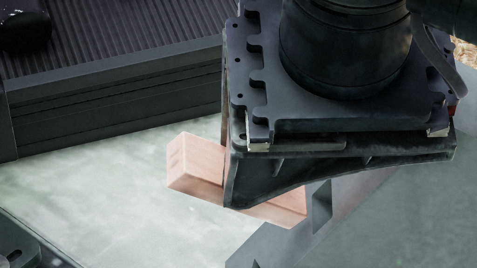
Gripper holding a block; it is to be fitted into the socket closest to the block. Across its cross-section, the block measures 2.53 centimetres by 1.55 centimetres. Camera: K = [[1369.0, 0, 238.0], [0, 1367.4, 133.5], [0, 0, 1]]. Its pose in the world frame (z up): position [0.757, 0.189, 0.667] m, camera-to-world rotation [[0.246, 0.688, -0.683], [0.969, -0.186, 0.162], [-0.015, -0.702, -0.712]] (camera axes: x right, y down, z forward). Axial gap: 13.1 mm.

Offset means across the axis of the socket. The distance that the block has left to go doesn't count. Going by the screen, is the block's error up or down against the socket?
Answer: The error is down on the screen.
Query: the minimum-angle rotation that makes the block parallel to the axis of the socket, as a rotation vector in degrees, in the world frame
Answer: [2, -5, -7]
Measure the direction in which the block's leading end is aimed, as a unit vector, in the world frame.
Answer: [0.07, 0.81, -0.58]
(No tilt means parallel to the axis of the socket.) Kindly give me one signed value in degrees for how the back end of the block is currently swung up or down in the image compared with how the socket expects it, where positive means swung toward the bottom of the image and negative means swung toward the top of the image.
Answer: +3°
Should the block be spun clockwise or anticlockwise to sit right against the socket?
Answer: anticlockwise
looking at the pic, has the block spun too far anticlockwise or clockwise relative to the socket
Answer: clockwise
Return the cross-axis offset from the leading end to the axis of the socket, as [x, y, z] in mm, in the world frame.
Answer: [-1.2, 2.2, 2.8]
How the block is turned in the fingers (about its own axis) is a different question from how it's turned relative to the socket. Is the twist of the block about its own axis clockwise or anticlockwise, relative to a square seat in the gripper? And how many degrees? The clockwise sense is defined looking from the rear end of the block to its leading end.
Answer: 2° clockwise
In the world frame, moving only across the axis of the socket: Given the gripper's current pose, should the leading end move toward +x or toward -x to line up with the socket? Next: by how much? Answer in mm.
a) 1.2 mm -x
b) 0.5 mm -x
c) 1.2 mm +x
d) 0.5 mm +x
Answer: a
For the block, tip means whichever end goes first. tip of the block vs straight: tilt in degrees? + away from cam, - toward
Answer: +8°
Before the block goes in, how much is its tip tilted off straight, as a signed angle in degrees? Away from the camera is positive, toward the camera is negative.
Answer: +8°
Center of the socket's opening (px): (321, 205)
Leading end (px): (297, 202)
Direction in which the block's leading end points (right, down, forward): [0.81, 0.31, 0.50]
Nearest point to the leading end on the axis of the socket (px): (300, 196)
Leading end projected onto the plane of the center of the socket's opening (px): (318, 211)
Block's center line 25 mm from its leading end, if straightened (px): (256, 185)
